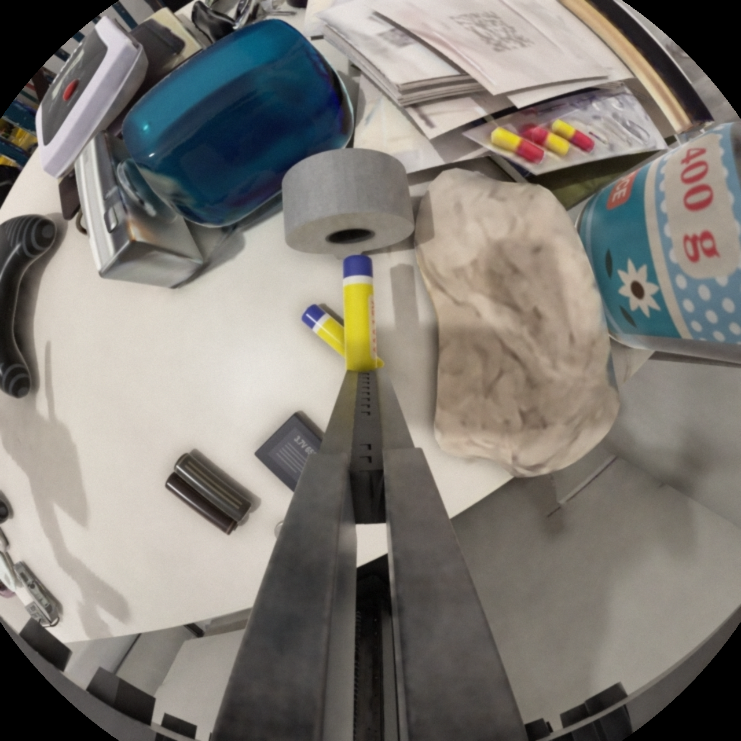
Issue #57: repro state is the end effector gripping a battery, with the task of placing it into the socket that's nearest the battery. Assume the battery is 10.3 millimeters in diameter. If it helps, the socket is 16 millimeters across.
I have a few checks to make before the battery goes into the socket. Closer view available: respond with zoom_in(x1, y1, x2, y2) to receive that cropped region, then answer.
zoom_in(250, 170, 440, 360)
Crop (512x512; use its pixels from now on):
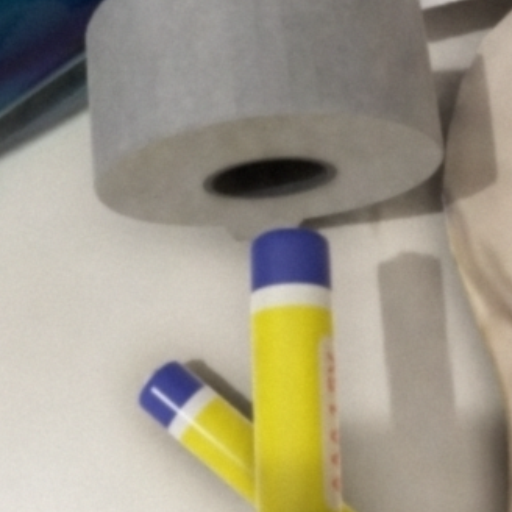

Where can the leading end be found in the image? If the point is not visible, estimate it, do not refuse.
(289, 230)

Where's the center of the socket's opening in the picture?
(270, 179)

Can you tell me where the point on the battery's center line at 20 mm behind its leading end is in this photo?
(294, 382)

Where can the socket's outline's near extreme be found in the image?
(267, 160)

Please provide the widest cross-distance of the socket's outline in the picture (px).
119

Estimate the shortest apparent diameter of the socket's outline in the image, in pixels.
36

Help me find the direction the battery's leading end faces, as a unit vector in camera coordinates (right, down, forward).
[-0.04, -1.00, -0.01]

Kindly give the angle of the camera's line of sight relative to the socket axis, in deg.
72

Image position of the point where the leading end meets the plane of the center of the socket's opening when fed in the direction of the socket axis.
(282, 165)

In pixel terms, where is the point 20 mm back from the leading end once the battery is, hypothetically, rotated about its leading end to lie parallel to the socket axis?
(306, 383)

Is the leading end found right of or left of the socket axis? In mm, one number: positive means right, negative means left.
+1.8

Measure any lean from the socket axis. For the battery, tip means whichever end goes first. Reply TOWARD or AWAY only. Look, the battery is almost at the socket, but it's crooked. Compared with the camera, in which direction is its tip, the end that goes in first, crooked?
AWAY

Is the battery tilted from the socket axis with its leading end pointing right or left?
Right

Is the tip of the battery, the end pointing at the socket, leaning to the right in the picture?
Yes

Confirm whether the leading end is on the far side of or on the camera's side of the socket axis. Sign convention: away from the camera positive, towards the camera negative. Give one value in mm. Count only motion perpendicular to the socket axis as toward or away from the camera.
-5.3

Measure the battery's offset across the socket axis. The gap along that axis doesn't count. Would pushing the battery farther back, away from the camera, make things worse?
No

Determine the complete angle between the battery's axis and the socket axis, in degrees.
8
